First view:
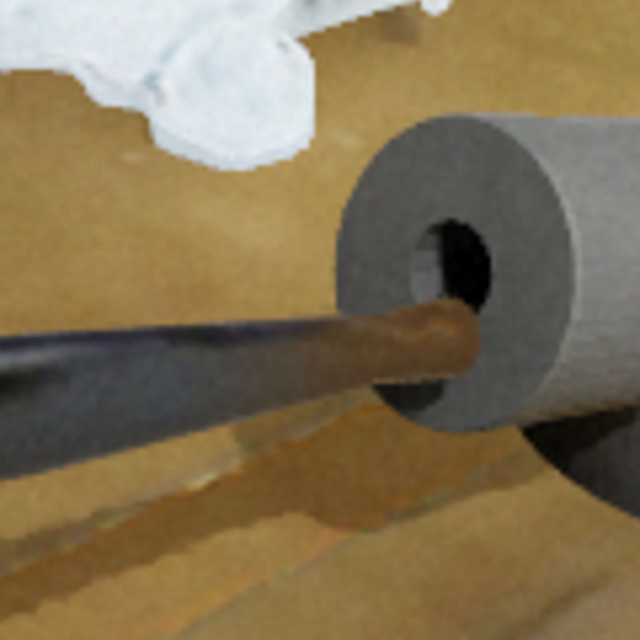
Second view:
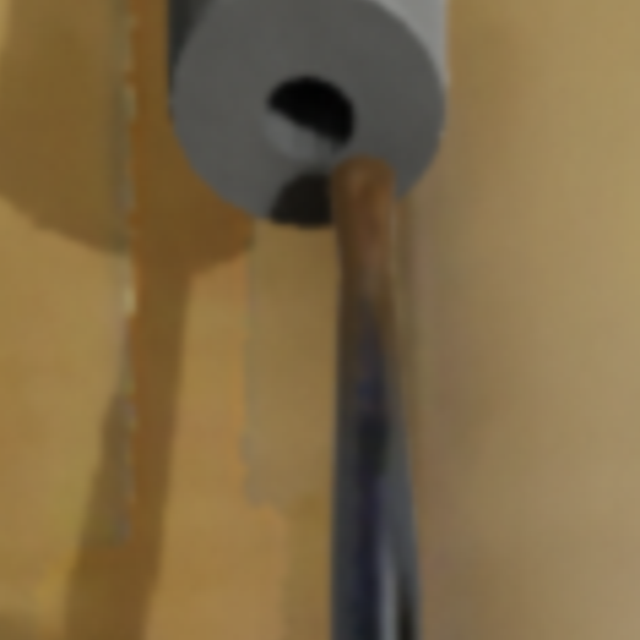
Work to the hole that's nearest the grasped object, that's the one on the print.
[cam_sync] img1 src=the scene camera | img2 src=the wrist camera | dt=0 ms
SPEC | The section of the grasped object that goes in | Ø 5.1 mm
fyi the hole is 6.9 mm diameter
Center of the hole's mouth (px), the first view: (450, 273)
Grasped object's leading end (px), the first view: (449, 337)
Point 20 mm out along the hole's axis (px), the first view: (206, 292)
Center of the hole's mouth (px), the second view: (308, 120)
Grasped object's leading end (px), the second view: (362, 183)
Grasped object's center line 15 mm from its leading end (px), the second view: (364, 378)
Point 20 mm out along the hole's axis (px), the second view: (311, 384)
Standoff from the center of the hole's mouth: 2.8 mm
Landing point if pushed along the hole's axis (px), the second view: (361, 146)
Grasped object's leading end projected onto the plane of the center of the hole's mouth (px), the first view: (480, 333)
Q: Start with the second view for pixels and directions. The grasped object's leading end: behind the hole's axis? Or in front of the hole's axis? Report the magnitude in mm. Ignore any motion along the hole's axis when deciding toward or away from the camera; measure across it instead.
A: 2.2 mm behind
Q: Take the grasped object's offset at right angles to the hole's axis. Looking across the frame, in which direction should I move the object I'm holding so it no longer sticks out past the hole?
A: To the left.
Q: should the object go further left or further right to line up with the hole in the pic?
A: further left
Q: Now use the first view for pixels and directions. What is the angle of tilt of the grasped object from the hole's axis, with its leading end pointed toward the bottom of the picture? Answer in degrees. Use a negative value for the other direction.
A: -1
